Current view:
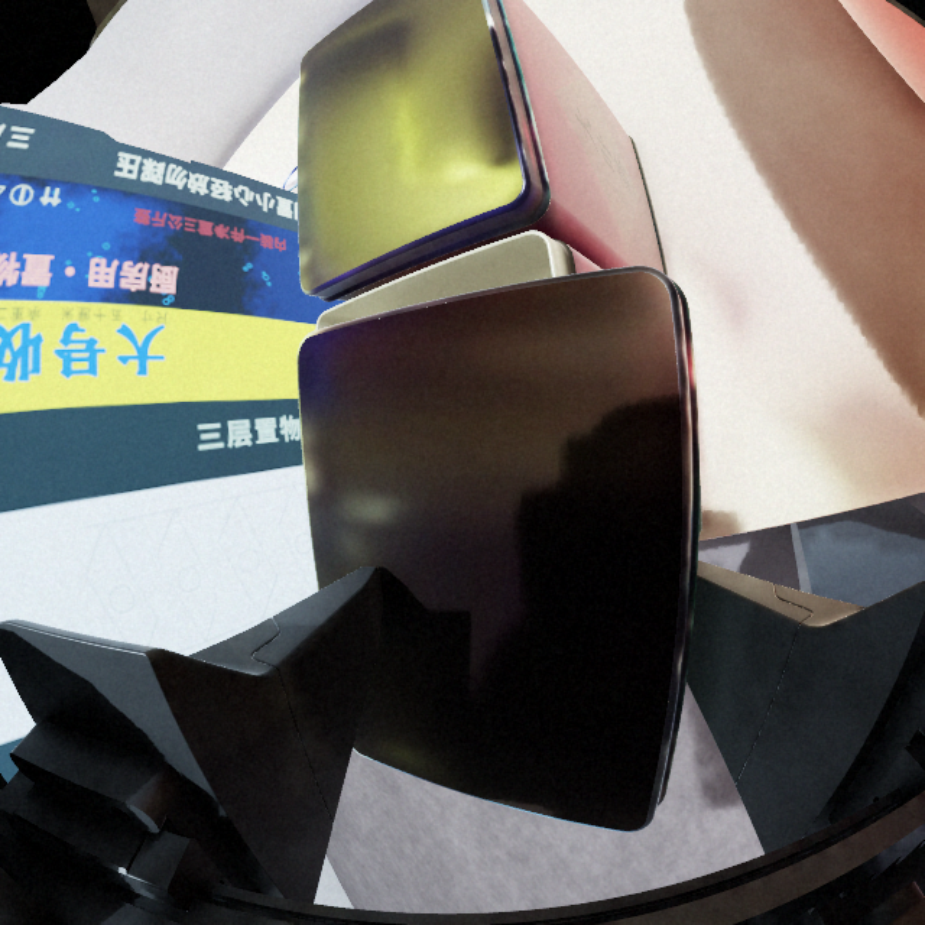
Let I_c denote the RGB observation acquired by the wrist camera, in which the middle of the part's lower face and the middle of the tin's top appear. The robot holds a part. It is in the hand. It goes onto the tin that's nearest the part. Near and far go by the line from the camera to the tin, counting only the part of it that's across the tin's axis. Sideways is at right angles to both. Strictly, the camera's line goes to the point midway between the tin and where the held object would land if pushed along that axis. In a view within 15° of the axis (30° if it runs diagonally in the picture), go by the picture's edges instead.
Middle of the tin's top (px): (430, 487)
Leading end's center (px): (485, 577)
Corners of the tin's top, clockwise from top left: (313, 315), (549, 222), (594, 712), (359, 652)
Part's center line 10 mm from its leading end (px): (464, 591)
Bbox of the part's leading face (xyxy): [319, 268, 683, 812]
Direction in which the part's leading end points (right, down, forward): [0.48, -0.10, 0.87]
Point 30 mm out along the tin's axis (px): (348, 507)
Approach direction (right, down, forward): [0.59, -0.12, 0.80]
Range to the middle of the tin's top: 13.1 cm
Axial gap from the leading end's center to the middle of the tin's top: 13 mm
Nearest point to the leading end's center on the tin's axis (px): (398, 495)
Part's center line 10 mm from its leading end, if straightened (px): (459, 591)
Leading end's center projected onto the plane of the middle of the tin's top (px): (513, 561)
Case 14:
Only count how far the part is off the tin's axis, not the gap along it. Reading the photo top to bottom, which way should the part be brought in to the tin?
Toward the top
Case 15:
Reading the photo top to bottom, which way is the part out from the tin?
Toward the bottom
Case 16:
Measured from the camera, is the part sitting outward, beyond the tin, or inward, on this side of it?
Inward
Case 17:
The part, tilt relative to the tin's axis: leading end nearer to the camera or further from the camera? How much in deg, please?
7° further
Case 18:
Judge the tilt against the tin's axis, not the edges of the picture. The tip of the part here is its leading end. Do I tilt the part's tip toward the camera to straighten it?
Yes.
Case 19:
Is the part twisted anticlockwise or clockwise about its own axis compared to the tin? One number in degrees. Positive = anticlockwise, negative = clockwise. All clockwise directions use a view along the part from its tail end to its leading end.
-3
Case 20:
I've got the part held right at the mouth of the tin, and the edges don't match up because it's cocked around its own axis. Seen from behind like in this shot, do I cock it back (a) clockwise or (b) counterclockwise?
b
